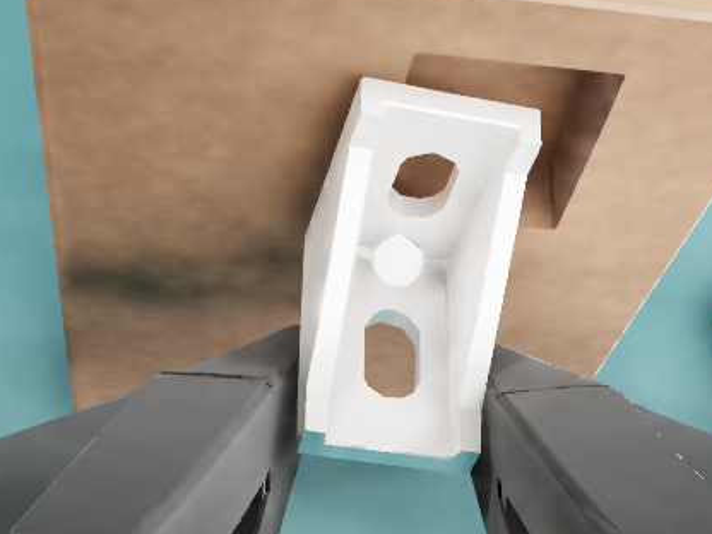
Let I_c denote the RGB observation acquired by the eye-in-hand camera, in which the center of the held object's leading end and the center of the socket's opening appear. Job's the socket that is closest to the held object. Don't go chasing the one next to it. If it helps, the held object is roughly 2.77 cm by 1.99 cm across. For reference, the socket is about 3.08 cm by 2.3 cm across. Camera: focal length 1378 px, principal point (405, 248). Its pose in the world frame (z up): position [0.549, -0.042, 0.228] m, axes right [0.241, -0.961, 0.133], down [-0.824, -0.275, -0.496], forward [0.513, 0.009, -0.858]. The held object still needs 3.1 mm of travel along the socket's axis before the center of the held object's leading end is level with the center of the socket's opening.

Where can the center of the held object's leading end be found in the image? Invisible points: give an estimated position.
(417, 176)
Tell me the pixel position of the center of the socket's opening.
(488, 149)
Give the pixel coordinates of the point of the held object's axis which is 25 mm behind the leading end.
(415, 375)
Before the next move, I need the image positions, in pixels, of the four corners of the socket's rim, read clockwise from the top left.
(407, 50), (632, 75), (555, 230), (365, 212)
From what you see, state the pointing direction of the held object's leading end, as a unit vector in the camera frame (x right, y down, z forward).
[0.01, -0.81, 0.59]
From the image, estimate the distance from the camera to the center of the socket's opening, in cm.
15.1 cm
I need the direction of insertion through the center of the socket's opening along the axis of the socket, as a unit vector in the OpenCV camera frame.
[0.01, -0.87, 0.50]
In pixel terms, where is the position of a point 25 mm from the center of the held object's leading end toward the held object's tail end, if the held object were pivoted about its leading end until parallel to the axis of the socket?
(416, 388)
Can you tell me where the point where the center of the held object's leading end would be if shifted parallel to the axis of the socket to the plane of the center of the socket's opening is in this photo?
(417, 153)
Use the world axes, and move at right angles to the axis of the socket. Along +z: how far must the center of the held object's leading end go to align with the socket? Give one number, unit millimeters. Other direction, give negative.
1.8
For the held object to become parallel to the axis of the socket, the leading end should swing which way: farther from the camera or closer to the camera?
Closer
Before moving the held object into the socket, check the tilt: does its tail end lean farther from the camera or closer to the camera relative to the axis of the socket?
Closer
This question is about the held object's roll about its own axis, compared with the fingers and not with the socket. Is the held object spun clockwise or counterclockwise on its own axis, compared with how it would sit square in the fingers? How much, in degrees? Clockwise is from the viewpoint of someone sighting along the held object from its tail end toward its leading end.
Clockwise, 13 degrees
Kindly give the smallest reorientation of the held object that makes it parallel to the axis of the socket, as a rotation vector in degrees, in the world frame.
[1, -6, 1]
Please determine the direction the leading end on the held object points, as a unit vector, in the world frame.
[0.97, 0.21, -0.11]
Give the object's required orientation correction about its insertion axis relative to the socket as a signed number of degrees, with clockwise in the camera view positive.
-5°
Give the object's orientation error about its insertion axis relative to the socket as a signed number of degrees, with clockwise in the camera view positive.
5°
